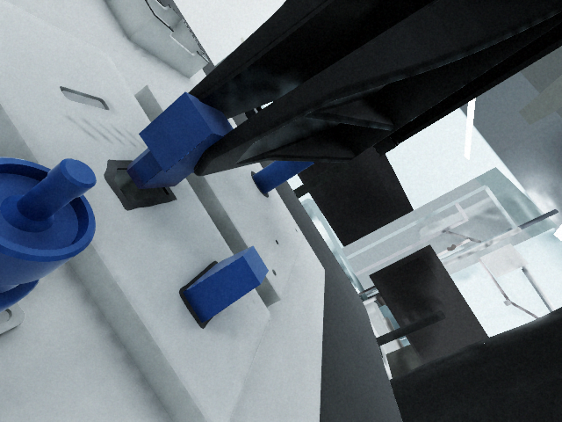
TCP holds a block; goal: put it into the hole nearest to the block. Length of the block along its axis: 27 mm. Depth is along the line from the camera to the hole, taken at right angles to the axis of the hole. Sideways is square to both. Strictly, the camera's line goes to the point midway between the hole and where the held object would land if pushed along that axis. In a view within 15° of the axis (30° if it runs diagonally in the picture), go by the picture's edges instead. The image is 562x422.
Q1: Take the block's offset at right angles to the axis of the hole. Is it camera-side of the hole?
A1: No.
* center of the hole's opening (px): (141, 182)
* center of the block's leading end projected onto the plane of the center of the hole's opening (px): (147, 179)
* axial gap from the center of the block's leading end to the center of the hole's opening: 2 mm

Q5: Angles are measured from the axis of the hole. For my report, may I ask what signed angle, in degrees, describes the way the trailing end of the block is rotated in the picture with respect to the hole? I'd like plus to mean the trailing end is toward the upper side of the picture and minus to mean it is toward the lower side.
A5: +3°
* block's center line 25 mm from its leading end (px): (213, 124)
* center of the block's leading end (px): (151, 176)
